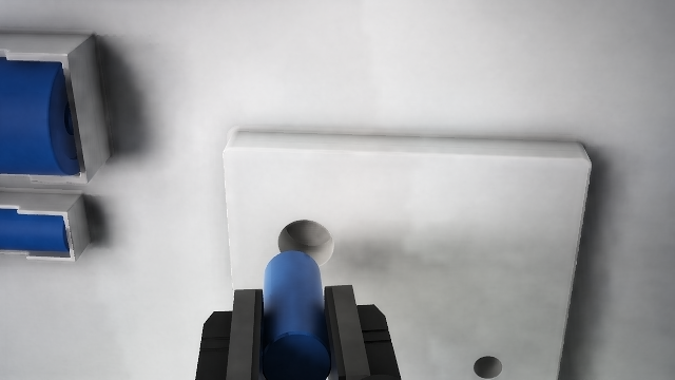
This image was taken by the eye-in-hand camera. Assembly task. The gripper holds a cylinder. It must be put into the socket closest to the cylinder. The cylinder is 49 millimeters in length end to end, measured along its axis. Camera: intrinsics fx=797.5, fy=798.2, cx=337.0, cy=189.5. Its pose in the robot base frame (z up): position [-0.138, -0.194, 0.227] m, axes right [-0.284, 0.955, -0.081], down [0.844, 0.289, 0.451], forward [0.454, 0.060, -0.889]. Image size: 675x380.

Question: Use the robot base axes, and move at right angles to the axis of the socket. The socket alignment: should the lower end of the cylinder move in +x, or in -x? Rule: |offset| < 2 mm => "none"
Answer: none

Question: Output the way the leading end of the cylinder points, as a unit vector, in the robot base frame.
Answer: [0.20, -0.10, -0.97]

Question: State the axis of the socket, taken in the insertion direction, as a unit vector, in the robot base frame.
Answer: [0.00, 0.00, -1.00]

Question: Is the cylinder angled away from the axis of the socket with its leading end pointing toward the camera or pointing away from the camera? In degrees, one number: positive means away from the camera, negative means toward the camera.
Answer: 11.2

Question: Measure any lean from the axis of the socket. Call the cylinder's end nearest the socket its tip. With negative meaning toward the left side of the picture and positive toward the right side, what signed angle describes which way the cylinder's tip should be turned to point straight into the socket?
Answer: +6.6°

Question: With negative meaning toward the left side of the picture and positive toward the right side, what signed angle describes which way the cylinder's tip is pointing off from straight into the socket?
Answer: -6.6°

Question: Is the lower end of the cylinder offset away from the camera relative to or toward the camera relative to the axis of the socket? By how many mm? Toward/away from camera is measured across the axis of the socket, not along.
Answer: 0 mm

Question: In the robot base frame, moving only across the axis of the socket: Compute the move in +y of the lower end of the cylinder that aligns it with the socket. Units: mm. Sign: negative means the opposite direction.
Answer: 2

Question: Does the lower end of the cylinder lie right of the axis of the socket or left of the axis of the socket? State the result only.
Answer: left

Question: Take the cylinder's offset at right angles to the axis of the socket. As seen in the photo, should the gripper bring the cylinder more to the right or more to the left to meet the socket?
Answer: It should bring it more to the right.
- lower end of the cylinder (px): (292, 276)
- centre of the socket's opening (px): (305, 244)
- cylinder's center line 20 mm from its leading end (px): (293, 307)
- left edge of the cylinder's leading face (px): (264, 271)
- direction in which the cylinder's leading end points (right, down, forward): [-0.07, -0.30, 0.95]
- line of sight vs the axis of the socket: 31.6 deg
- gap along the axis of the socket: 18 mm
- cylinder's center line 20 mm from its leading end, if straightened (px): (282, 318)
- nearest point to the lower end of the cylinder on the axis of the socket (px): (298, 276)
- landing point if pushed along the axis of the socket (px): (299, 244)
